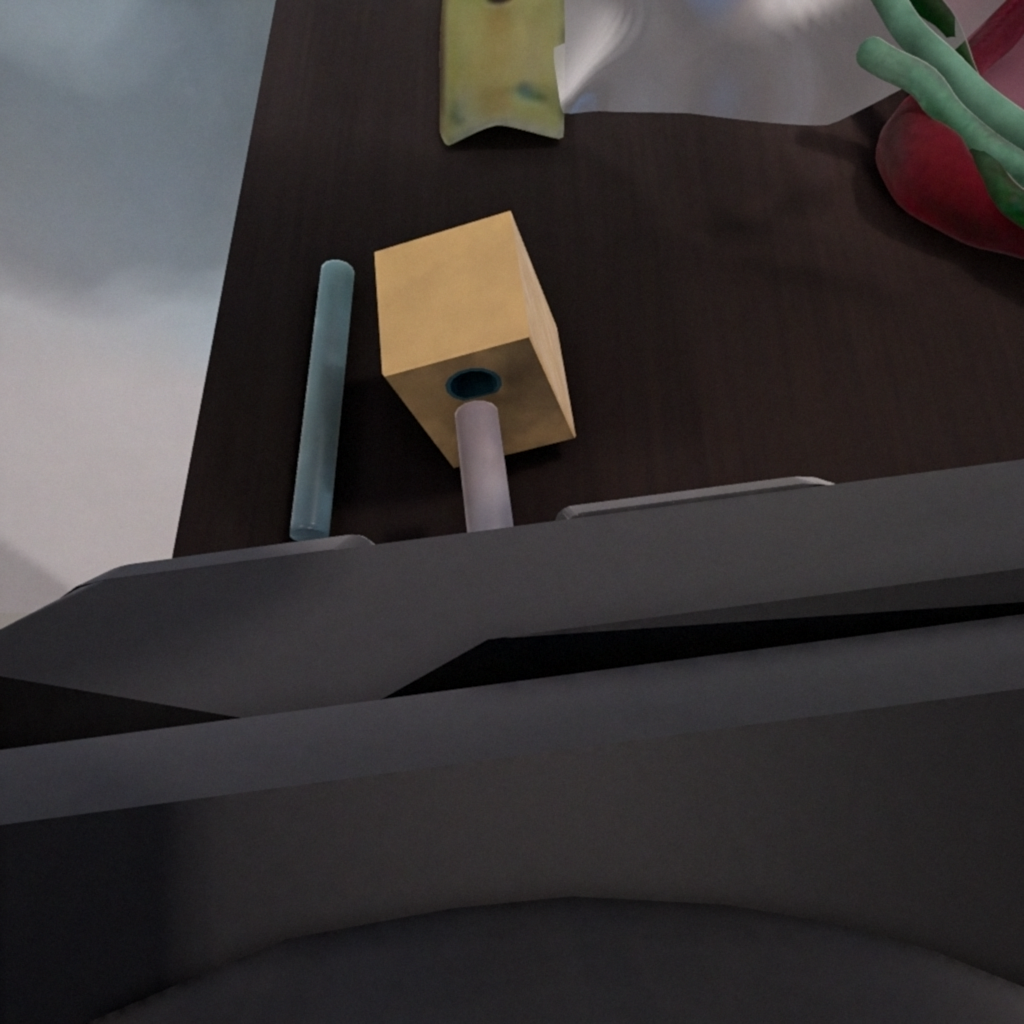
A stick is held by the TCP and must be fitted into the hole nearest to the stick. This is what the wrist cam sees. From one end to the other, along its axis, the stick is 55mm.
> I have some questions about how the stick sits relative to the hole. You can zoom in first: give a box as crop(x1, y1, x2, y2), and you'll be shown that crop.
crop(370, 330, 620, 580)
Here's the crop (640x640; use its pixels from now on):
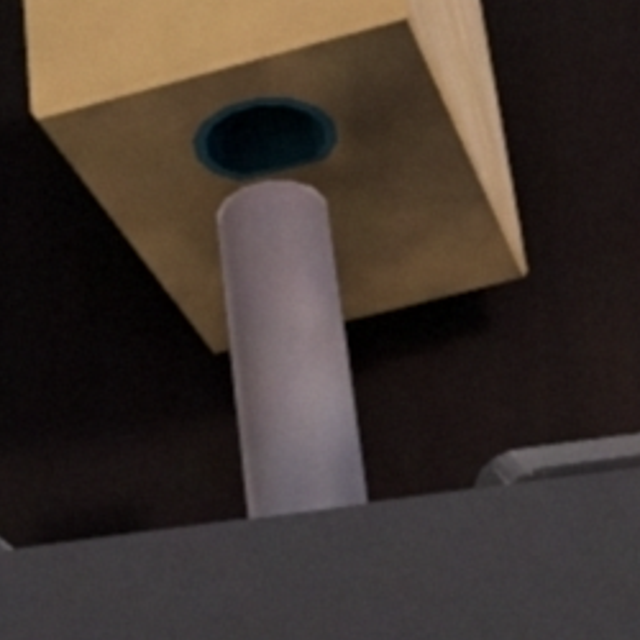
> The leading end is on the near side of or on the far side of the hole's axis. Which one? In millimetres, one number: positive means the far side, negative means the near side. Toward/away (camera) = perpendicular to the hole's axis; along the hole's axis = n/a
-1.6
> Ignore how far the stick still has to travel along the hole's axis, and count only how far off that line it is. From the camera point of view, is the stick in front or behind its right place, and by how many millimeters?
In front, 1.6 mm
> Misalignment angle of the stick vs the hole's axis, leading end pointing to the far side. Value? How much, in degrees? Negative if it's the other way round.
+3.1
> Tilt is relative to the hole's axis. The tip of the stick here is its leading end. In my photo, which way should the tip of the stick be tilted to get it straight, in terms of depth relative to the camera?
Toward the camera
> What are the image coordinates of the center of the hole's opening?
(265, 140)
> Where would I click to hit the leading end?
(272, 213)
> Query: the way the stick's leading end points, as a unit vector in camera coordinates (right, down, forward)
[-0.12, -0.87, 0.48]
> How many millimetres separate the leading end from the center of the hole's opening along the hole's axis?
7.2 mm
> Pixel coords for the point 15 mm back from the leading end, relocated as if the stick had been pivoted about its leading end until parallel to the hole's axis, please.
(295, 406)
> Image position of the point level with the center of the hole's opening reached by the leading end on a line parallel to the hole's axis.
(262, 127)
